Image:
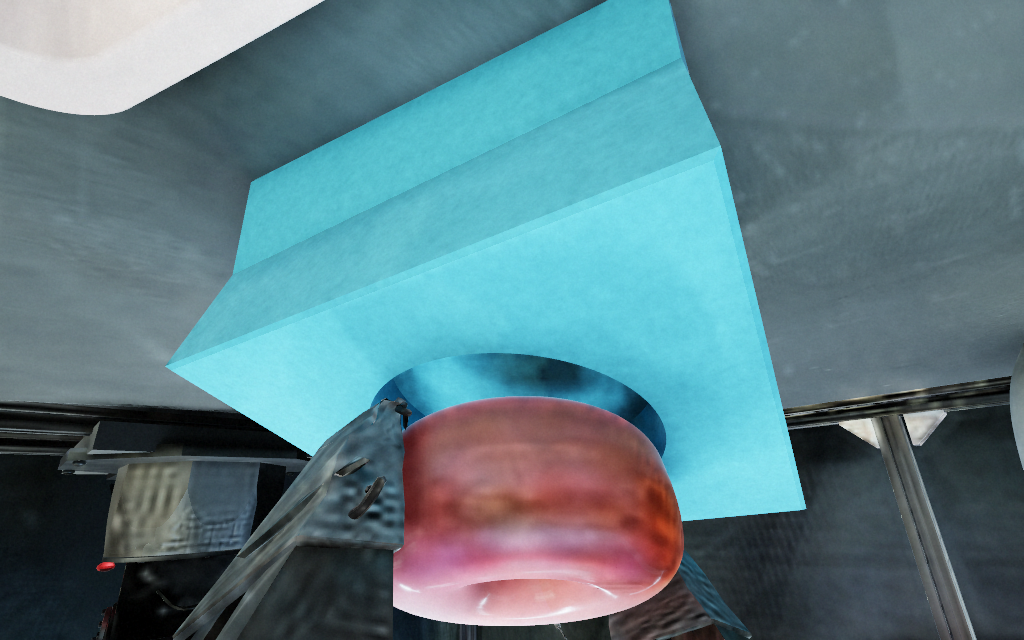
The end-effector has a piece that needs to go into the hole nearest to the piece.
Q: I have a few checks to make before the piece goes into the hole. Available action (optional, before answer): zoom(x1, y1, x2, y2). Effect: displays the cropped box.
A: zoom(170, 80, 730, 640)
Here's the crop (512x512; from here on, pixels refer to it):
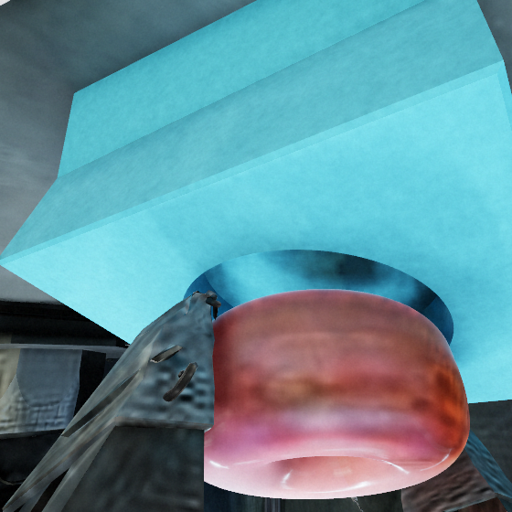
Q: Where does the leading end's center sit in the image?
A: x=317, y=345
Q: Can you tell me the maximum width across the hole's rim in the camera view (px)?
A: 273 px
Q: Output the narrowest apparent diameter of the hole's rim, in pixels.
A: 135 px
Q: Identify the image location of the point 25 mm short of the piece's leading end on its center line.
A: x=321, y=468
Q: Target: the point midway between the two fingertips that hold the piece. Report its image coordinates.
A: x=321, y=348
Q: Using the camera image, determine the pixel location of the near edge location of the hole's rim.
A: x=321, y=250
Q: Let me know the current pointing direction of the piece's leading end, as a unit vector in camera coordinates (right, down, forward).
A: [-0.02, -0.74, 0.68]
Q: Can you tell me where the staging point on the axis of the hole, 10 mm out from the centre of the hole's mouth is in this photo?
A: x=311, y=375
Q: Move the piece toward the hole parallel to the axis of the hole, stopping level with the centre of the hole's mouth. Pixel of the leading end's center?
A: x=318, y=333
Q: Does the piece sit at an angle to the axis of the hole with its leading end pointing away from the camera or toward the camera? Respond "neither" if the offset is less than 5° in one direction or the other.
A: neither
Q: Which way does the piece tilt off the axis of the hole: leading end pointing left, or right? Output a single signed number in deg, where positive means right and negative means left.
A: -6
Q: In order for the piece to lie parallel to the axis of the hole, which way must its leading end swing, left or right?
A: Right
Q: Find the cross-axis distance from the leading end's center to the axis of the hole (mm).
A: 0.8 mm
